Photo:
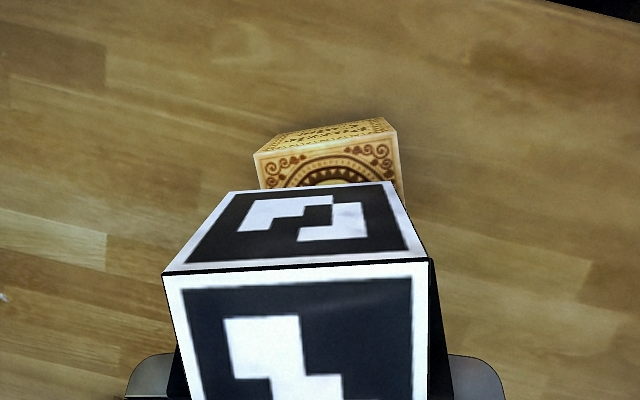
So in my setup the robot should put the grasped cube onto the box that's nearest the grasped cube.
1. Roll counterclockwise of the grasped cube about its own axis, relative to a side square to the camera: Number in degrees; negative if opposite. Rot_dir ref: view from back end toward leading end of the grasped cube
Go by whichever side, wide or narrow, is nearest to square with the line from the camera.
9.6
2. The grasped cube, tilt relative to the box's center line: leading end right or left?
left
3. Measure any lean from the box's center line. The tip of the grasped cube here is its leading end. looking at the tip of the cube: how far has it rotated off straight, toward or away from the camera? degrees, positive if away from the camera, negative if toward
-1.7°
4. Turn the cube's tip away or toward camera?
away
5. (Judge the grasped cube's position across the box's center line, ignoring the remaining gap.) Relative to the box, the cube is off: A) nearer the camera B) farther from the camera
B
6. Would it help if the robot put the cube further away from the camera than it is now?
No
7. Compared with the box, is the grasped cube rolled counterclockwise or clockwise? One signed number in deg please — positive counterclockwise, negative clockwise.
-5.3
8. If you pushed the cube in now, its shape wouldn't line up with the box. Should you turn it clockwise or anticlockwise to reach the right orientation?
Turn it anticlockwise.
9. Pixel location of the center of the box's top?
(334, 211)
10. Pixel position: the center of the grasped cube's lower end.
(315, 259)
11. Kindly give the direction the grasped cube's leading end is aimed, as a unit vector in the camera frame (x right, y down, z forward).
[0.03, -0.33, 0.94]
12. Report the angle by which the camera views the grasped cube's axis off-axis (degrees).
27.8°
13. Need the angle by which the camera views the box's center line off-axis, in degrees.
18.9°
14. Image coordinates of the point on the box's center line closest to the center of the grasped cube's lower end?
(332, 235)
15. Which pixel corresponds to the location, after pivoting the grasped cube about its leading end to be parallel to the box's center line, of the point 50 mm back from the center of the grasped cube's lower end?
(300, 352)
